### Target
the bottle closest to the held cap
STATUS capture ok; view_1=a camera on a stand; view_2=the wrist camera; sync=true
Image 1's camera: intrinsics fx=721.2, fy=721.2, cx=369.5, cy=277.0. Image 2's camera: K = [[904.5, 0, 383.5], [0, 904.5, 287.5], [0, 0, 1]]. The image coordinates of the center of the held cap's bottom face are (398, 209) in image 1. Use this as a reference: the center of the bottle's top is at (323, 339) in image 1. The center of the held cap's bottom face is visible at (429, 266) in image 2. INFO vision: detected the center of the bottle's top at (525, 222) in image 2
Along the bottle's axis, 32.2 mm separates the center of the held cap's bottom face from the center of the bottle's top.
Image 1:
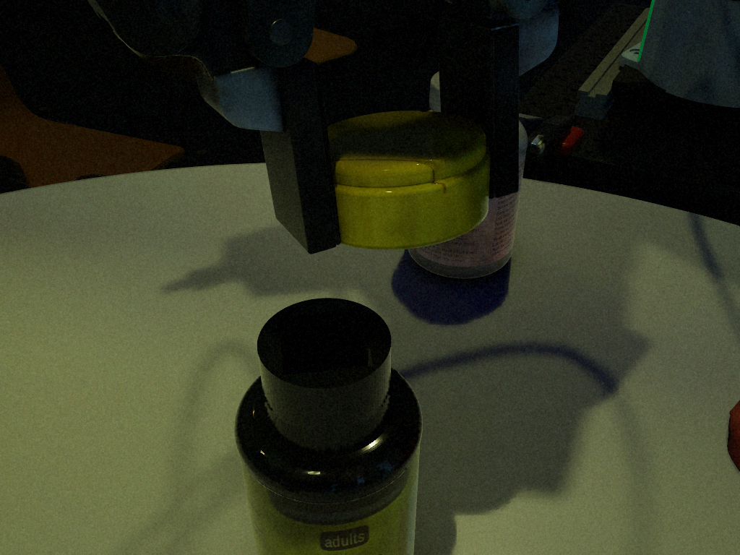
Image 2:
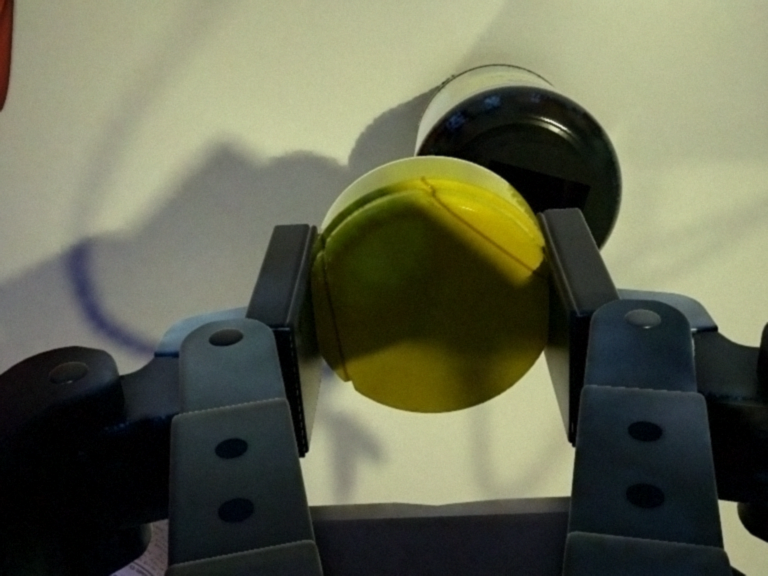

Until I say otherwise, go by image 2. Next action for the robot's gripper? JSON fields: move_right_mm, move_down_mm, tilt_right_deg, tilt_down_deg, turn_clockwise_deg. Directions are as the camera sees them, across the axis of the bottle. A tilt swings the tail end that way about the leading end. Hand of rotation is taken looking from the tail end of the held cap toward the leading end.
{"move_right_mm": 19.4, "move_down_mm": -0.3, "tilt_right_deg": -1, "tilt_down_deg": -9, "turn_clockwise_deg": 0}
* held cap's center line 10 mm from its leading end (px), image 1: (395, 167)
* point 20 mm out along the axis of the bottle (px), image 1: (320, 274)
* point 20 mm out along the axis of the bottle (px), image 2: (535, 247)
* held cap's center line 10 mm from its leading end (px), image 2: (430, 292)
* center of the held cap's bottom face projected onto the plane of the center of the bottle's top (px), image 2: (431, 222)
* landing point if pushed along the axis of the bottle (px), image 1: (396, 318)
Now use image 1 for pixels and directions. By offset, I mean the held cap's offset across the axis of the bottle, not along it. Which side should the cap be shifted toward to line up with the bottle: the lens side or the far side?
the lens side
